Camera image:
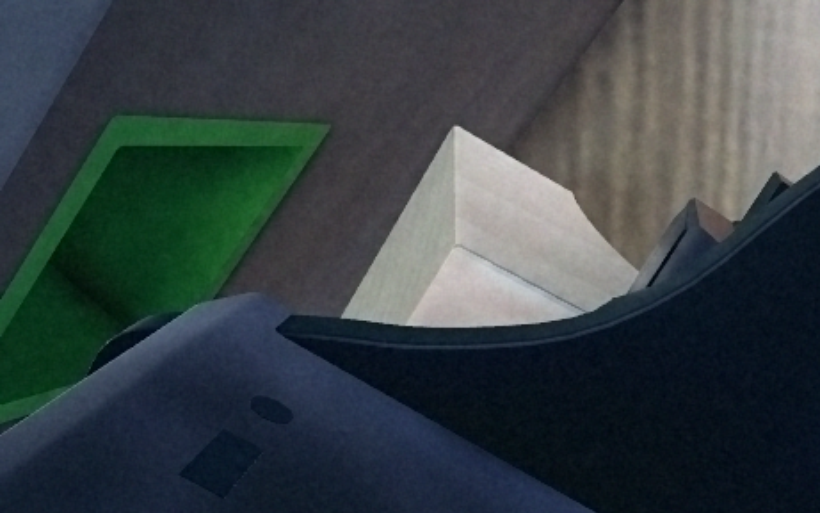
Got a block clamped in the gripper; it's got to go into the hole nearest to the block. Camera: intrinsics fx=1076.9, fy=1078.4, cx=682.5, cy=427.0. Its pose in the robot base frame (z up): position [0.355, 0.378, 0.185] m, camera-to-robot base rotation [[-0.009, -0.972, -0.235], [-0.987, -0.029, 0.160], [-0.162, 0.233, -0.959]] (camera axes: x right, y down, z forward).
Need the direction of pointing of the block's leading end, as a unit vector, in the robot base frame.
[0.49, 0.73, 0.48]
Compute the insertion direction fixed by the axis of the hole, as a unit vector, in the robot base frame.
[0.65, 0.76, 0.00]
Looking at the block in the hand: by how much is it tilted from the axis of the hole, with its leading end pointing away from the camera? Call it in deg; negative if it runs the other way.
-24
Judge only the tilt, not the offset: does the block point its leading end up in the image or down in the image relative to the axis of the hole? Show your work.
Leading end at (380, 299)
10 mm back along its center line: (470, 341)
If it were straight, that would be at (456, 365)
The difference has a component of 29.5 px up in the image
At about 9.81 px/mm, that's 29.5 / 9.81 = 3.0 mm
Its back end leans asin(3.0 / 10) = 17° that way, so its leading end points down in the image
=> Down
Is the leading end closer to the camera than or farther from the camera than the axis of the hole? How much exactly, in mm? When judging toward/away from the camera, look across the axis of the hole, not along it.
Closer, 3.5 mm
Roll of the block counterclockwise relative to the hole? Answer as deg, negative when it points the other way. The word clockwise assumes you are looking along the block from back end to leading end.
+5
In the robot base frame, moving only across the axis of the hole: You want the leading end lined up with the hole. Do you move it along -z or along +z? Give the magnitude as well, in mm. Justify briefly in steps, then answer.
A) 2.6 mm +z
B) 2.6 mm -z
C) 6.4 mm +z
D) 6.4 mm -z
Move down in the image ≈ 13.3 mm, along [-0.68, 0.59, 0.43]
Move farther from the camera ≈ 3.5 mm, along [-0.32, 0.28, -0.90]
z: 13.3 × 0.43 + 3.5 × -0.9 = 2.6 mm
=> A
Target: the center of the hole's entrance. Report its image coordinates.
(143, 270)
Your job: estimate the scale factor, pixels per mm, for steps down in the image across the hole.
10.2
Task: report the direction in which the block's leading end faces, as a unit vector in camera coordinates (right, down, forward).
[-0.80, -0.39, -0.46]
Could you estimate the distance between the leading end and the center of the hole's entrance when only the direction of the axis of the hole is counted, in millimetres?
20.1 mm
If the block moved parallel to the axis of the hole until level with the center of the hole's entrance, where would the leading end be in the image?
(227, 165)
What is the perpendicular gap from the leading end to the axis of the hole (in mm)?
13.8 mm
